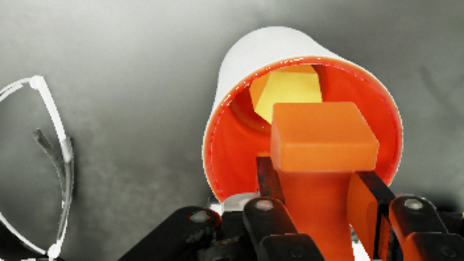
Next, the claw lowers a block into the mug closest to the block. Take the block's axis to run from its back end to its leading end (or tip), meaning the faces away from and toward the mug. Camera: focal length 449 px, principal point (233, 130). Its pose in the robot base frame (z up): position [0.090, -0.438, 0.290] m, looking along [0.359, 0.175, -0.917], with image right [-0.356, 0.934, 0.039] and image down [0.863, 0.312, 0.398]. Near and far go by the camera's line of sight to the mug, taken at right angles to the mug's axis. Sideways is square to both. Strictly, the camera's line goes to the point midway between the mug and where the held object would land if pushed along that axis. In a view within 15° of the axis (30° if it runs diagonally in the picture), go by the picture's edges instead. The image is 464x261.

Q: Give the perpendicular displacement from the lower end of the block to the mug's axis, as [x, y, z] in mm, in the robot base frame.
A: [3.6, 5.5, 0.0]
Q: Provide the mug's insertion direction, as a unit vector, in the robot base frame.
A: [0.00, 0.00, -1.00]
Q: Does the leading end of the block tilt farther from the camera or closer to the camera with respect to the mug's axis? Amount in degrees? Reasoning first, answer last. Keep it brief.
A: If it were straight, the block would be seen about 31° from end-on
It's seen about 36° from end-on
Its back end leans 36 - 31 = 5° farther from the camera, so its leading end points closer to the camera
So: closer, 5°
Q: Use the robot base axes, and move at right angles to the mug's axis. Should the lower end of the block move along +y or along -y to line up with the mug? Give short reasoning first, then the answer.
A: Move right ≈ 1.5 mm, along [-0.69, 0.72, 0.00]
Move farther from the camera ≈ 6.4 mm, along [0.72, 0.69, 0.00]
y: 1.5 × 0.72 + 6.4 × 0.69 = 5.5 mm
So: +y
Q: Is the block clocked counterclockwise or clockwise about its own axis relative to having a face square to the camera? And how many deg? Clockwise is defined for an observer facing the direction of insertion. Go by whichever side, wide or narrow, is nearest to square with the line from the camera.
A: clockwise, 19°
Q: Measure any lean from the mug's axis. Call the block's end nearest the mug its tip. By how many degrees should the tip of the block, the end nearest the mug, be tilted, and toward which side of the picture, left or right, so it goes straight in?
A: 3° to the left
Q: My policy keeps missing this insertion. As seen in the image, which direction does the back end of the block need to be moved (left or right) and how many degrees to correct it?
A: Right, 3 degrees
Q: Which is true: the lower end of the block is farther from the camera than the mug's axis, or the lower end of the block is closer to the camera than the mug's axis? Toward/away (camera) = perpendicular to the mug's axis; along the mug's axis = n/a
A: closer
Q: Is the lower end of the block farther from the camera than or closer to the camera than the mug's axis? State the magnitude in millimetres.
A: closer, 6.4 mm
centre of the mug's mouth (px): (303, 154)
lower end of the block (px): (306, 171)
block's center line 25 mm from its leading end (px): (319, 212)
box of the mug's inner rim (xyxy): [210, 63, 396, 231]
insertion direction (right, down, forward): [-0.04, -0.40, 0.92]
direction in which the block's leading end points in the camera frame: [-0.03, -0.49, 0.87]
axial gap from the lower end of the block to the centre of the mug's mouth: 24.9 mm
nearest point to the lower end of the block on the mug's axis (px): (315, 183)
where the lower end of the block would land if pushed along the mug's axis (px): (295, 144)
